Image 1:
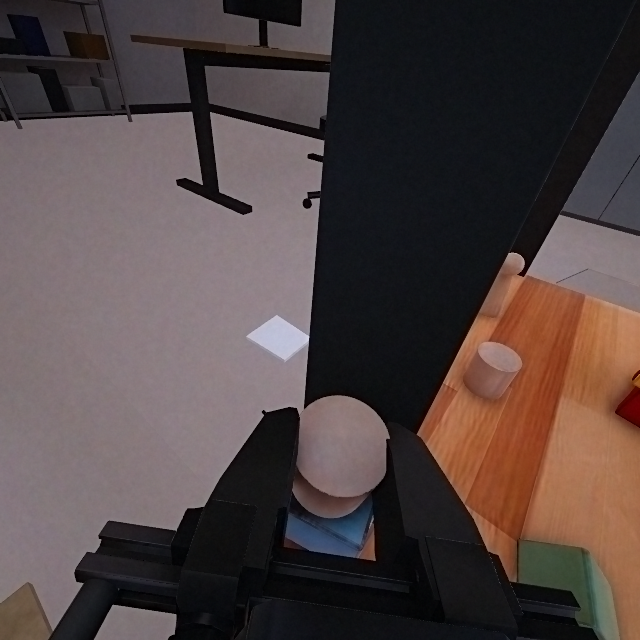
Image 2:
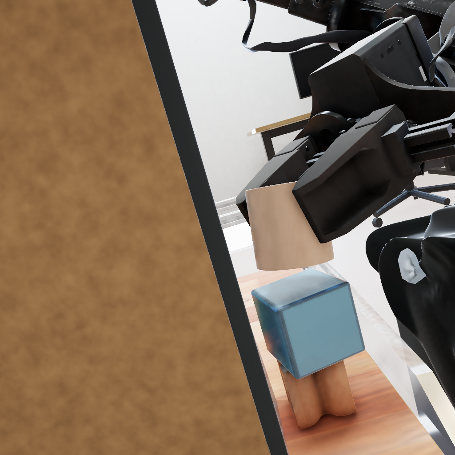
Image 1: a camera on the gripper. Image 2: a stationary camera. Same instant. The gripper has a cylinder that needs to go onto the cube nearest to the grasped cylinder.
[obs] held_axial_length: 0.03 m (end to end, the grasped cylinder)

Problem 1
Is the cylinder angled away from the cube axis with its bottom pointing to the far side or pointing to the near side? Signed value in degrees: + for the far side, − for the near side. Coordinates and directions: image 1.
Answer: 9

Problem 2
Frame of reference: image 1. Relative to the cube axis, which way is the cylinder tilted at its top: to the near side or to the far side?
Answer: Near side

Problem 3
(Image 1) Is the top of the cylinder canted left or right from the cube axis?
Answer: Right

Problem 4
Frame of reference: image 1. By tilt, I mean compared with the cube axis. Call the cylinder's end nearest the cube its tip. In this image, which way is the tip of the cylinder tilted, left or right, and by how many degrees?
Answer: Left, 4 degrees

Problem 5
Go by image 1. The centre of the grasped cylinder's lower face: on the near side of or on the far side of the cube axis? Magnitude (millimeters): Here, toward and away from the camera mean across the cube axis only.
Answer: 0.4 mm to the far side

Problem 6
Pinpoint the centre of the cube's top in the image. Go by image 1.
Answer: x=337, y=488

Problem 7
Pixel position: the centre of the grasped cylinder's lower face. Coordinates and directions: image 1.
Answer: x=329, y=471

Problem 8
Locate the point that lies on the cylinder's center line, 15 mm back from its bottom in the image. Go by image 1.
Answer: x=335, y=457

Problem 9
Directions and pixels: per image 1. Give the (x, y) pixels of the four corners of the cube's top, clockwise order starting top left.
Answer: x=317, y=438, x=386, y=470, x=362, y=552, x=281, y=508

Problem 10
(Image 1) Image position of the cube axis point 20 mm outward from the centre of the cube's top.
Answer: x=343, y=462

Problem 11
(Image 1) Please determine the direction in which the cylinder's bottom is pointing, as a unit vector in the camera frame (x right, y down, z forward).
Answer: [-0.10, 0.65, 0.76]

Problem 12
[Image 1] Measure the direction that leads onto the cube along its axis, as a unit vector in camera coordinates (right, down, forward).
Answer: [-0.08, 0.77, 0.63]

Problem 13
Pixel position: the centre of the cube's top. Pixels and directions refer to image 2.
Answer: x=296, y=285

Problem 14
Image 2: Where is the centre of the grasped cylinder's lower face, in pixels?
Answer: x=295, y=262

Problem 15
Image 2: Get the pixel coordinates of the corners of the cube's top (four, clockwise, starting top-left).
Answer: x=249, y=290, x=312, y=266, x=350, y=280, x=277, y=309

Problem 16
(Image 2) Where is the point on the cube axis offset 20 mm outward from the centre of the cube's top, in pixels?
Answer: x=283, y=237

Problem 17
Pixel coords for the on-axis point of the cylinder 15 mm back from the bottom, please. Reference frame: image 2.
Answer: x=289, y=223

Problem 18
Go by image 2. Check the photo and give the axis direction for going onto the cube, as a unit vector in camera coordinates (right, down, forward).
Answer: [0.27, 0.95, 0.17]

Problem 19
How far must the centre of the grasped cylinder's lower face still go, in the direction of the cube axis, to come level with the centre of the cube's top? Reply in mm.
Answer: 10.3 mm

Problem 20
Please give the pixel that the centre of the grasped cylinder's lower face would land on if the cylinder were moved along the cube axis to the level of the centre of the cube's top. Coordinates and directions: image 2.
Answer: x=301, y=287

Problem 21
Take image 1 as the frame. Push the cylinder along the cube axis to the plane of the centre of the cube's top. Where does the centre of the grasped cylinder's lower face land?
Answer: x=326, y=484
